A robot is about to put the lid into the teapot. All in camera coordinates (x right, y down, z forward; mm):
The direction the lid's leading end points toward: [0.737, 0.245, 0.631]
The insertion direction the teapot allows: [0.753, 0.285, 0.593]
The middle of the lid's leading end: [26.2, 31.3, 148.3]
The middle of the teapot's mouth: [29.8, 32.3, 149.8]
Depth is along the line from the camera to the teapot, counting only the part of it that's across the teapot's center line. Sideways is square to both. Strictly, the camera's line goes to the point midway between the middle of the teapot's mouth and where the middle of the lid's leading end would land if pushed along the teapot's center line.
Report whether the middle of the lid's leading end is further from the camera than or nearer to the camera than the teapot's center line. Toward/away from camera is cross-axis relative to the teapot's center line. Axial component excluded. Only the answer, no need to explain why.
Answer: further
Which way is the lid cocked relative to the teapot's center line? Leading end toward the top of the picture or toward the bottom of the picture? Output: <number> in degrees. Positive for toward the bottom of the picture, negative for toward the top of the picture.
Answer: -2.3
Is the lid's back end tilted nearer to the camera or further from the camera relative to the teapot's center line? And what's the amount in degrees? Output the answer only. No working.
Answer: nearer, 2.4°
